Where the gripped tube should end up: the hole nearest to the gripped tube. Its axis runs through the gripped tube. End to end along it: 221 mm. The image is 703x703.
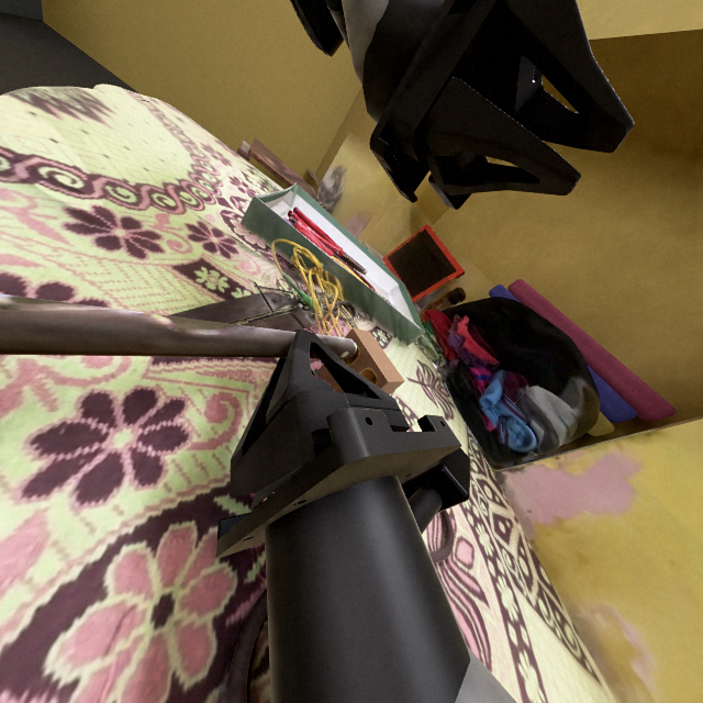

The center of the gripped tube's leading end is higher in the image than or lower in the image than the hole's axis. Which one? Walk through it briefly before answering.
Leading end at (349, 349), hole at (350, 353)
Gap along the axis ≈ 2.1 mm
Pushed straight in, it lands at (351, 349)
Its miss has a component of 4.3 px up in the image
Scale that way ≈ 1.06 px/mm
Offset = 4.3 / 1.06 = 4.1 mm
So: Higher
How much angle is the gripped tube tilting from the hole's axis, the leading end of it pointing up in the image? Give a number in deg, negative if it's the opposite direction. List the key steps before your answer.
Leading end at (349, 349)
50 mm back along its center line: (308, 346)
If it were straight, that would be at (304, 342)
The difference has a component of 3.2 px down in the image
At about 1.32 px/mm, that's 3.2 / 1.32 = 2.4 mm
Its tail end leans asin(2.4 / 50) = 3° that way, so its leading end points up in the image
So: 3
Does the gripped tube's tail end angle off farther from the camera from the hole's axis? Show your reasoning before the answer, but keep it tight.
Leading end at (349, 349)
50 mm back along its center line: (308, 346)
If it were straight, that would be at (304, 342)
The difference has a component of 3.6 px closer to the camera
At about 0.76 px/mm, that's 3.6 / 0.76 = 4.7 mm
Its tail end leans asin(4.7 / 50) = 5° that way, so its leading end points farther from the camera
So: No
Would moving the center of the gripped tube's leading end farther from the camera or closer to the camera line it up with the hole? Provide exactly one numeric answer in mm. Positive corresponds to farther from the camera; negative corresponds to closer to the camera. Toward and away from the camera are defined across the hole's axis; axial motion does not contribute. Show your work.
Leading end at (349, 349), hole at (350, 353)
Gap along the axis ≈ 2.1 mm
Pushed straight in, it lands at (351, 349)
Its miss has a component of 0.2 px closer to the camera
Scale that way ≈ 0.77 px/mm
Offset = 0.2 / 0.77 = 0.3 mm
So: 0.3
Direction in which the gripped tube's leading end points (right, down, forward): [0.61, 0.03, 0.79]
